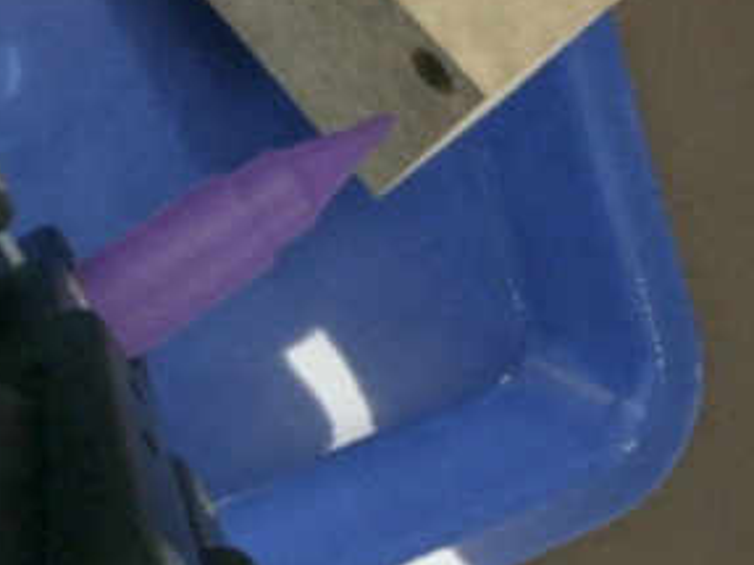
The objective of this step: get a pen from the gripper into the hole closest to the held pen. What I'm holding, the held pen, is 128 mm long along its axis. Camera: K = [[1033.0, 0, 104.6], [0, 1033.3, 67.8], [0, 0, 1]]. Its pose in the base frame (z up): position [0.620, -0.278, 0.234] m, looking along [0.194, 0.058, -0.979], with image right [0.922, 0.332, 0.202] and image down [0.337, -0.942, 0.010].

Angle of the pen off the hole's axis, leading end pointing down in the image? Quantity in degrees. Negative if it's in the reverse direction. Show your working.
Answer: Leading end at x=394, y=116
50 mm back along its center line: x=117, y=301
If it were straight, that would be at x=130, y=320
The difference has a component of 23.7 px up in the image
At about 7.09 px/mm, that's 23.7 / 7.09 = 3.3 mm
Its tail end leans asin(3.3 / 50) = 4° that way, so its leading end points down in the image
Answer: 4
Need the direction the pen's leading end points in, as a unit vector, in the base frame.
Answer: [0.62, 0.78, 0.03]
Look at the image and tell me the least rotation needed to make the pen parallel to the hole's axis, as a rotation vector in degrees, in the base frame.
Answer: [-1, 1, 4]
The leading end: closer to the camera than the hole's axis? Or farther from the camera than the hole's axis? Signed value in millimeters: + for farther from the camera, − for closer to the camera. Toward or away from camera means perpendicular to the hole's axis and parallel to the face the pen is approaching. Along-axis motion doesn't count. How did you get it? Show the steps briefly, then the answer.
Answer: Leading end at x=394, y=116, hole at x=432, y=72
Gap along the axis ≈ 5.5 mm
Pushed straight in, it lands at x=421, y=95
Its miss has a component of 23.2 px farther from the camera
Scale that way ≈ 2.64 px/mm
Offset = 23.2 / 2.64 = 8.8 mm
Answer: 8.8
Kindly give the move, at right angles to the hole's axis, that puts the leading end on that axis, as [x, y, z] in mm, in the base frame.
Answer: [-3.7, 2.6, 7.7]
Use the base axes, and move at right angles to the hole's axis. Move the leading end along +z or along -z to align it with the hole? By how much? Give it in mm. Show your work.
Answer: Move down in the image ≈ -1.7 mm, along [0.78, -0.54, 0.32]
Move farther from the camera ≈ -8.8 mm, along [0.26, -0.19, -0.95]
z: -1.7 × 0.32 + -8.8 × -0.95 = 7.8 mm
Answer: 7.8 mm +z
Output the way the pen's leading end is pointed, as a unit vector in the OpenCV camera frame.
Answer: [0.84, -0.53, 0.14]
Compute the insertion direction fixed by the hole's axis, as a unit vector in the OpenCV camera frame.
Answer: [0.80, -0.58, 0.16]
